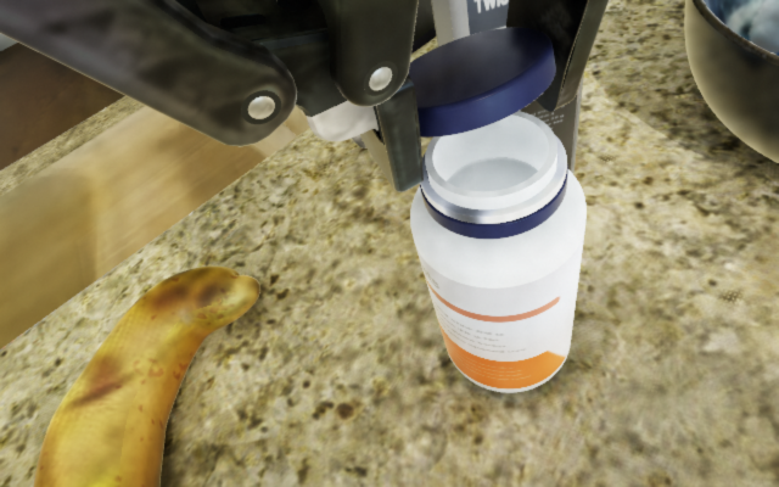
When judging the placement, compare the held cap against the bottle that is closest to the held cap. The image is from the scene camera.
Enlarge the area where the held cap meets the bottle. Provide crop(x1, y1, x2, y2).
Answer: crop(320, 0, 600, 280)
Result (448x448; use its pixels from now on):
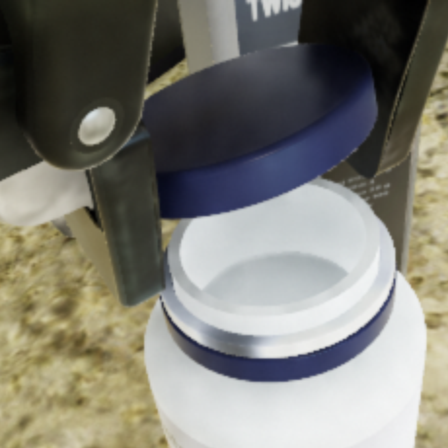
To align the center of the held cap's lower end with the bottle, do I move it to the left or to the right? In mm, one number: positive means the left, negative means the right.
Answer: -3
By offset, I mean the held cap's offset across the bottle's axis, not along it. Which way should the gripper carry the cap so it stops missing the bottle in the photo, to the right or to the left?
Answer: It should carry it to the right.
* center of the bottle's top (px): [270, 240]
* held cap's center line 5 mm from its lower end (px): [229, 114]
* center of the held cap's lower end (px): [238, 146]
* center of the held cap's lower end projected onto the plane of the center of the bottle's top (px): [248, 236]
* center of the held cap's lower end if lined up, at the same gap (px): [262, 149]
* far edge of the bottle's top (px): [262, 175]
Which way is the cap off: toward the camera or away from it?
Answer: Away from the camera, 2 mm.
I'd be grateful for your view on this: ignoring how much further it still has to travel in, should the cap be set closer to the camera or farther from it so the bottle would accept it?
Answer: closer
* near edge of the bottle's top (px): [279, 316]
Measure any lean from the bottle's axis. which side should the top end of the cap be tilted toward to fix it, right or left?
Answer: right
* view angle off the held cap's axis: 67°
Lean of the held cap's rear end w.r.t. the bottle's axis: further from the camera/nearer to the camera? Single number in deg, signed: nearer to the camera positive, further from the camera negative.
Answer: -11
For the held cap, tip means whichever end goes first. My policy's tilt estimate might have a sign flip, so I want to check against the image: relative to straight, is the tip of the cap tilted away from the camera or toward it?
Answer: The tip is tilted toward the camera.
